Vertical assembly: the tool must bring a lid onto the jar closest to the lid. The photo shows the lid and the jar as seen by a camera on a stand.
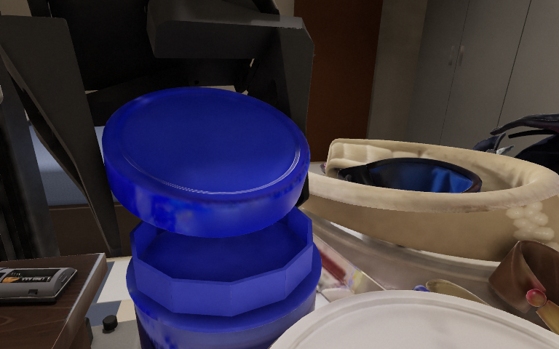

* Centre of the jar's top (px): [225, 226]
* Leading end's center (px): [211, 163]
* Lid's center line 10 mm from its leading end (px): [213, 142]
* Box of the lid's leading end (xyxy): [106, 114, 302, 238]
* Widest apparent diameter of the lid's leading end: 197 px
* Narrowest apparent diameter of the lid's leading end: 124 px
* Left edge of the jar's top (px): [130, 232]
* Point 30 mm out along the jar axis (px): [223, 151]
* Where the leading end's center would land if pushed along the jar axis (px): [214, 211]
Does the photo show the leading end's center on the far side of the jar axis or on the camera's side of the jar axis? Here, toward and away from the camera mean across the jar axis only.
Far side
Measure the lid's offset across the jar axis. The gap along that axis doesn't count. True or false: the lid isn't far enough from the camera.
False
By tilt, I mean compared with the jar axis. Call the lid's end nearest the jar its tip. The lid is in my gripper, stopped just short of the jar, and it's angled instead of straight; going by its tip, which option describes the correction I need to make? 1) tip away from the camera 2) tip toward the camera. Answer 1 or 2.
2
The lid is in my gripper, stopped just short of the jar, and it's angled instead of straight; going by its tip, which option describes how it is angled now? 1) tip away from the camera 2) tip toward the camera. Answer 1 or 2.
1
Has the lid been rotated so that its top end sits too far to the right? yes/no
yes
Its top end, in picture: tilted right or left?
right
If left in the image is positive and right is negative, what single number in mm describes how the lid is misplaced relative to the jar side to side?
+4.4 mm
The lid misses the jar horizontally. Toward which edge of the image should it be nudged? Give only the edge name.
right
